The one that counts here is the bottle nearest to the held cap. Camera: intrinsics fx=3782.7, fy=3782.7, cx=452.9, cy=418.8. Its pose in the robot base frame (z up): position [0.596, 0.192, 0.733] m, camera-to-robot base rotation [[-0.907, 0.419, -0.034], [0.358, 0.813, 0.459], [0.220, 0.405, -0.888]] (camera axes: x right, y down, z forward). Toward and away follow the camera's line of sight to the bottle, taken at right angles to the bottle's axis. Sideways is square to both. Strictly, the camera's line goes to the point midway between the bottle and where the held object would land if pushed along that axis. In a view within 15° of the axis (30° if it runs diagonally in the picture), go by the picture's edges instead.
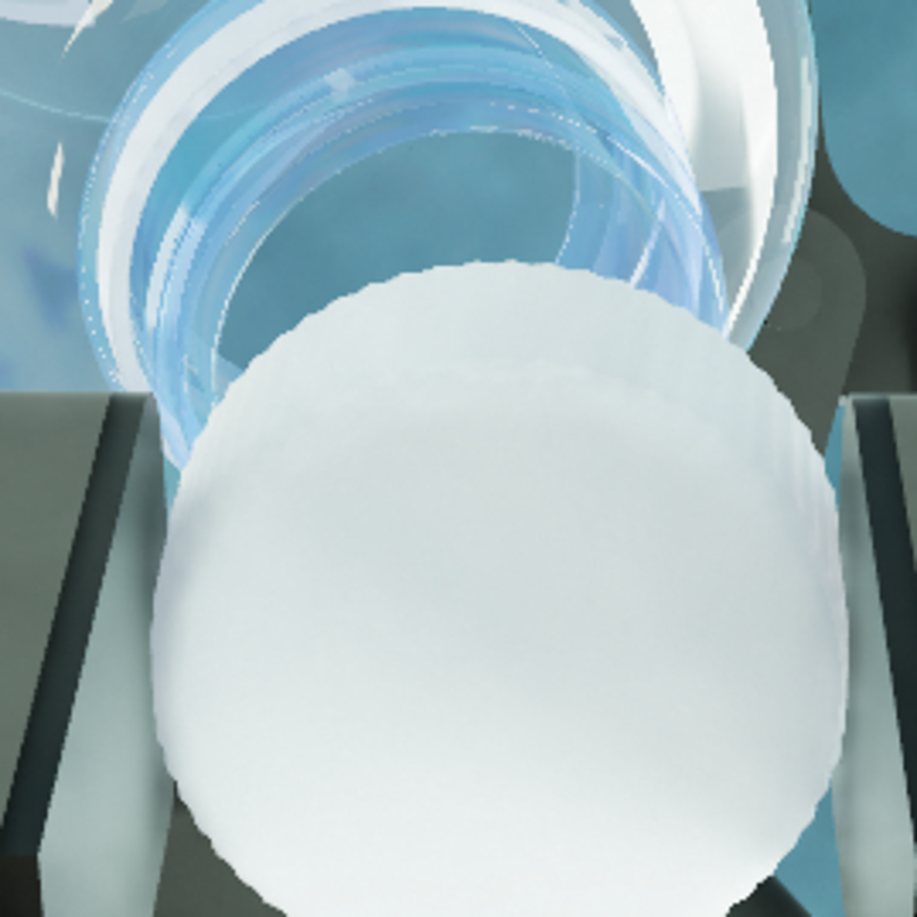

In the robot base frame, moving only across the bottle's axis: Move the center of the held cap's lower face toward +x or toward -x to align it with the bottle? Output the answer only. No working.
-x
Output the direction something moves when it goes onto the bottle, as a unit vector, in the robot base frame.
[0.00, 0.00, -1.00]
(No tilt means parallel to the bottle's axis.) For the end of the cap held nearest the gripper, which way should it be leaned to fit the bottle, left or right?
right
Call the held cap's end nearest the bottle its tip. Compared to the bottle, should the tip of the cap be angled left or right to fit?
Left.
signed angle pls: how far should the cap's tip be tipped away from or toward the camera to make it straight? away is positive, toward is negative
-7°
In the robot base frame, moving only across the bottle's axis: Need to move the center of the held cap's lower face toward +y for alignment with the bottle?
no
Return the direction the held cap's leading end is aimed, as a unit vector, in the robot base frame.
[-0.24, 0.10, -0.97]
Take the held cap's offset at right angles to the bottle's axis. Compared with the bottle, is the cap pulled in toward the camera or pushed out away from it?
Pushed out
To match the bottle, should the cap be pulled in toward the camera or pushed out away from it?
Pulled in
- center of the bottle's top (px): (459, 366)
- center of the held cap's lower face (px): (505, 573)
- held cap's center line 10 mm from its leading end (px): (498, 674)
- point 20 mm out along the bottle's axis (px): (560, 544)
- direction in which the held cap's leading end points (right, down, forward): [0.04, -0.41, 0.91]
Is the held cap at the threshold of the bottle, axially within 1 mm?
no
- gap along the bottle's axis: 11.5 mm
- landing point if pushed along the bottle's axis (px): (451, 470)
